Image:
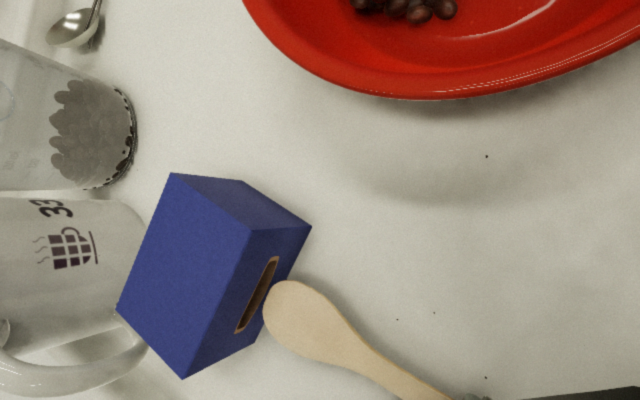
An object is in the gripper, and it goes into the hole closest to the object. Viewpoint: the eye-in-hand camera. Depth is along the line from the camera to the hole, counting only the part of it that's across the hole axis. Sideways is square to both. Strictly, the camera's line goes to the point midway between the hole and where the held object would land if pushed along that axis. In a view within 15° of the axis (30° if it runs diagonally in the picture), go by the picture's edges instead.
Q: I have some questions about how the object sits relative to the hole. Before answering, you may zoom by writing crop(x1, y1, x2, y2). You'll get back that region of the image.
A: crop(110, 70, 440, 400)
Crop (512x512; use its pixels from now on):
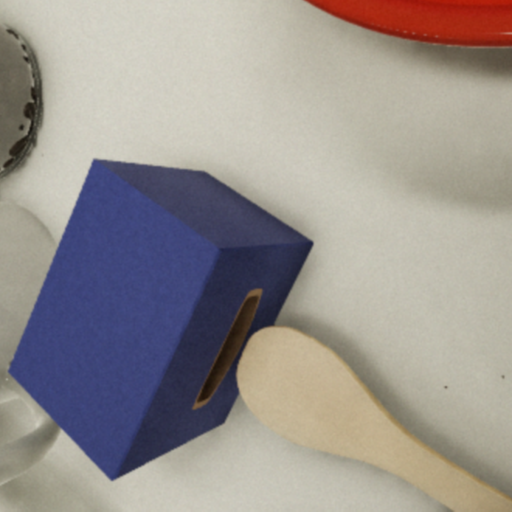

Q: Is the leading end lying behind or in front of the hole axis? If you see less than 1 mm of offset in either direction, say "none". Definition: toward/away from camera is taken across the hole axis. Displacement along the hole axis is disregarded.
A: behind

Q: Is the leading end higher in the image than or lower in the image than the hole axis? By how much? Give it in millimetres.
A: 1.8 mm higher

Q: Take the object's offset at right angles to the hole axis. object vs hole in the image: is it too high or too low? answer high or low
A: high
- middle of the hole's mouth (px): (230, 348)
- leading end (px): (243, 351)
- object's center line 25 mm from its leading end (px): (316, 397)
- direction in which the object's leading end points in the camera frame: [-0.84, -0.43, 0.33]
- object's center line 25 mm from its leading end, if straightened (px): (310, 404)
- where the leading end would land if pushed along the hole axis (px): (238, 347)
